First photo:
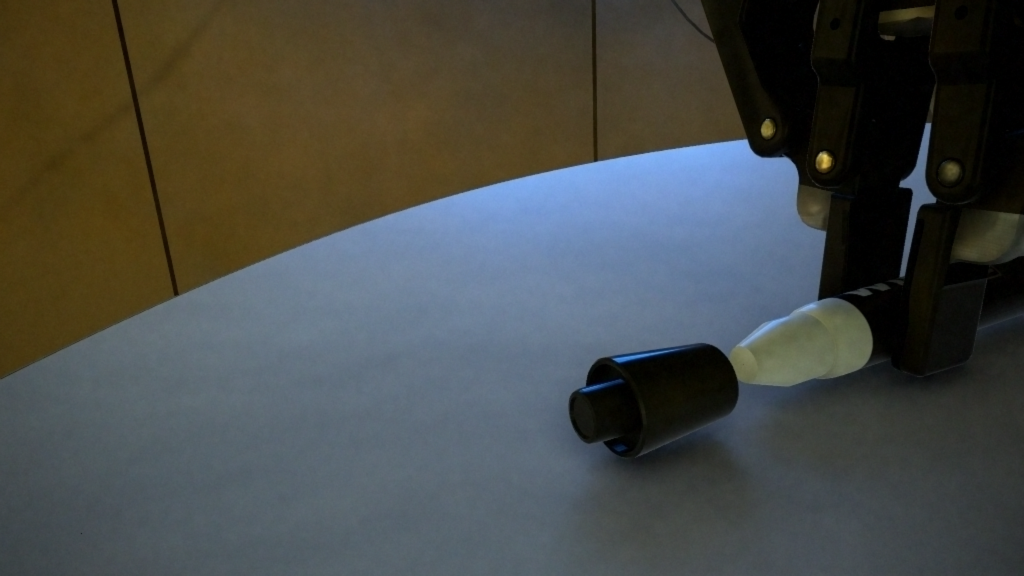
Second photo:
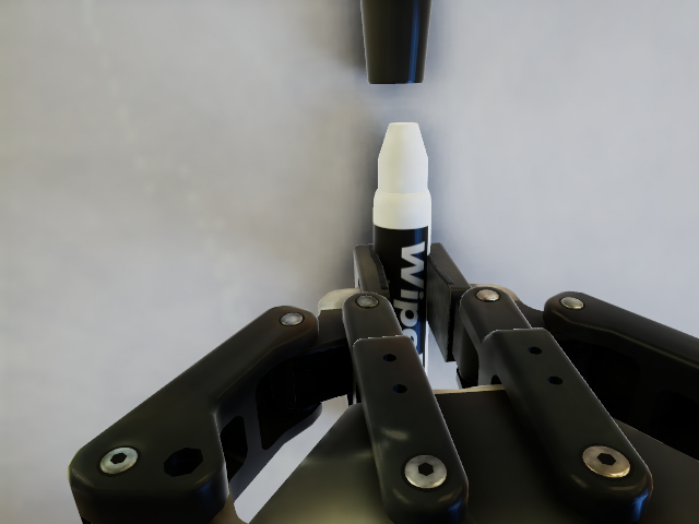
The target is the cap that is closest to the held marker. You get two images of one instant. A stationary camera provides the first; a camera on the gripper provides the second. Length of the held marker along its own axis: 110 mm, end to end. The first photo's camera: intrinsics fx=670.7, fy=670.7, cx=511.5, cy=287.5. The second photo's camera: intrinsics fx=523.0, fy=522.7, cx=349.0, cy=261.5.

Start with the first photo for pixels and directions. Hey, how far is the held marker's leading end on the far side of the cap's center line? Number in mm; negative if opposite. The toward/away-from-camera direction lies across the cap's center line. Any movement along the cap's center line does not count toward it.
+2.0
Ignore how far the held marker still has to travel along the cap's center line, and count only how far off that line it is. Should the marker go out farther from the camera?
No
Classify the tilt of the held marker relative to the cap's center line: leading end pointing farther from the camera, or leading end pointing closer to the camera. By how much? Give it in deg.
farther, 1°
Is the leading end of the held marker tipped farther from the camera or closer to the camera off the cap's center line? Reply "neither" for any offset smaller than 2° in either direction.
neither
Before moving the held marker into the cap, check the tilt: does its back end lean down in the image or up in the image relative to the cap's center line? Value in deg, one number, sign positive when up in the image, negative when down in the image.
+1
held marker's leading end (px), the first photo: (743, 364)
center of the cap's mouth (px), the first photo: (710, 380)
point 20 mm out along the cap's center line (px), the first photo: (782, 359)
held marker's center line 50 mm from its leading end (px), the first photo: (900, 315)
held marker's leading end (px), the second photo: (403, 123)
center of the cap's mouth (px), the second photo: (395, 81)
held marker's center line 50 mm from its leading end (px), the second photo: (400, 288)
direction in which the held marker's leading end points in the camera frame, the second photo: [-0.02, -0.95, -0.32]
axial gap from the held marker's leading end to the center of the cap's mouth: 11.2 mm
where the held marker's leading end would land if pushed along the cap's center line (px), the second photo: (404, 81)
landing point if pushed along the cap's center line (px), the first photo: (701, 376)
